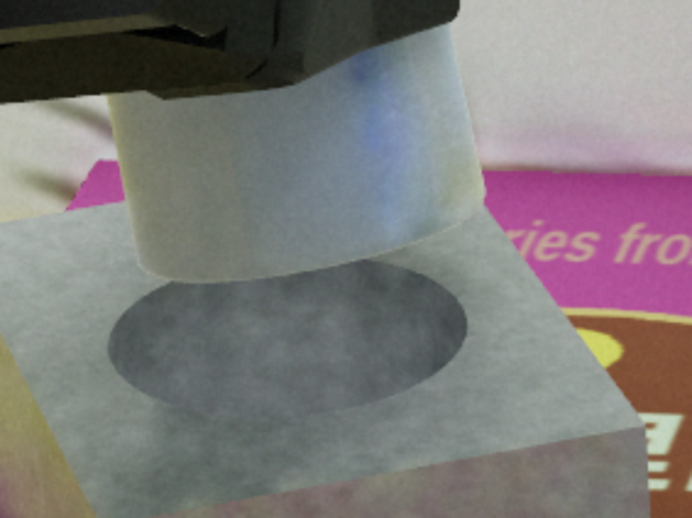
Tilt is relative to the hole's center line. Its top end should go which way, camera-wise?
Toward the camera.
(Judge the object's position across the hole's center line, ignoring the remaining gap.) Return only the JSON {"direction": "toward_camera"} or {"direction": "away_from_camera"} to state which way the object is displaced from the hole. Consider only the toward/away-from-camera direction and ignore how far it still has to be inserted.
{"direction": "away_from_camera"}
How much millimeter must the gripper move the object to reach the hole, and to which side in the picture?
4 mm to the left
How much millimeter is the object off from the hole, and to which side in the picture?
4 mm to the right
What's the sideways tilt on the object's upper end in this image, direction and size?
Left, 7°
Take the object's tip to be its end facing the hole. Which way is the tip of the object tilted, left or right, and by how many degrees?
Right, 7 degrees
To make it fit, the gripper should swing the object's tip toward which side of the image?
Left
